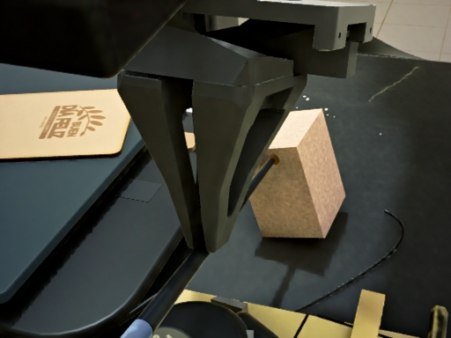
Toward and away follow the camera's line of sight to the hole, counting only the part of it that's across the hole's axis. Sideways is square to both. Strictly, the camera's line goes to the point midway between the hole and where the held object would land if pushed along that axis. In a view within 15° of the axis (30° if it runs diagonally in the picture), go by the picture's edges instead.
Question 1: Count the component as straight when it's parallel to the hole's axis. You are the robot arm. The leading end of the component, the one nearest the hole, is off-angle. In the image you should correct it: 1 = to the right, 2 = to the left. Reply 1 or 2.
2

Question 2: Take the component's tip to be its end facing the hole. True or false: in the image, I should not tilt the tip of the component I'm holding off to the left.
False

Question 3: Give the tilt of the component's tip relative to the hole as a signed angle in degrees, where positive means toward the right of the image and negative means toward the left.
+2°

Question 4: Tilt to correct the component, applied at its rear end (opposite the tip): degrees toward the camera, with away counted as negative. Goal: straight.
-4°

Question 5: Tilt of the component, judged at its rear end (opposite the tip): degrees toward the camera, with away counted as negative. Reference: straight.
4°
